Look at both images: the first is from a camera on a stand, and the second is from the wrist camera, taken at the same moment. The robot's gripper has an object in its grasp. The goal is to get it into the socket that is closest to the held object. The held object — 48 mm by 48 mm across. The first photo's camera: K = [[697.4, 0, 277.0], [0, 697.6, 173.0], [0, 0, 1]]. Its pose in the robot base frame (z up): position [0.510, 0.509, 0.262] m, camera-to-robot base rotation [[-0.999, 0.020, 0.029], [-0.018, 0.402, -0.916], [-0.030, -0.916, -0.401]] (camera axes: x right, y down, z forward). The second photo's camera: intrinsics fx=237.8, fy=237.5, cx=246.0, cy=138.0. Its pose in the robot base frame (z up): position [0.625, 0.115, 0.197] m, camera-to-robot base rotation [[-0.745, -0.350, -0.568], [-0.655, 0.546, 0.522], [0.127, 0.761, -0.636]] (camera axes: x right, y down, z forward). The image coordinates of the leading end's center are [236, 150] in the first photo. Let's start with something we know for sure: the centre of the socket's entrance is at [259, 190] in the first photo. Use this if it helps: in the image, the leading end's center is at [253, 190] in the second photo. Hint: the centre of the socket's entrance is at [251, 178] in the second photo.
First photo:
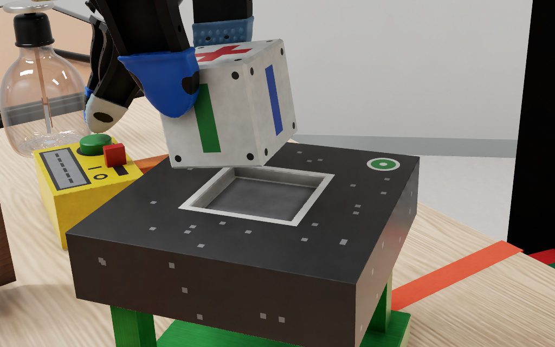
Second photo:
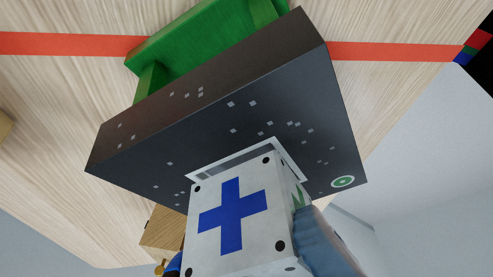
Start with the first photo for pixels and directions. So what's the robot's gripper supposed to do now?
Swing the object's rear end 7.2 deg right and 3.7 deg toward the camera, pivoting on its leading end. Move the object 10.2 mm right and 11.7 mm toward the camera. Then guide it straight in.
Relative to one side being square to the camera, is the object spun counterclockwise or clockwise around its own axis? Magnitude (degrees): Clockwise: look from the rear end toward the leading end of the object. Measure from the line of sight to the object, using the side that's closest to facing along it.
Clockwise, 27.5 deg
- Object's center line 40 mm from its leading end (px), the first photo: [221, 70]
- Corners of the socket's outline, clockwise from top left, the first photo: [189, 205], [233, 165], [325, 176], [291, 220]
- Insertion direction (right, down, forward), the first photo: [0.03, 0.92, 0.40]
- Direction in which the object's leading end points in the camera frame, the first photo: [0.16, 0.93, 0.34]
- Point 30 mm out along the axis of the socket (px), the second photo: [258, 225]
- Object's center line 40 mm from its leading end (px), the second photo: [262, 271]
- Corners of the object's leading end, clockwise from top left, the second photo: [189, 183], [275, 146], [310, 196], [238, 221]
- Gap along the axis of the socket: 16.7 mm
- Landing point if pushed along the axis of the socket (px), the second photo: [249, 164]
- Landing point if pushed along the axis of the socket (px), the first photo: [238, 181]
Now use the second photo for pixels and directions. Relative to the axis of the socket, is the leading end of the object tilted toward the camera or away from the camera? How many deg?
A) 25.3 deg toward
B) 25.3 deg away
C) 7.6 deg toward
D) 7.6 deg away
D
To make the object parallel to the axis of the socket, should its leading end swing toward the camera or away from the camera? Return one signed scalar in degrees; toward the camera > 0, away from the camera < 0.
7.6
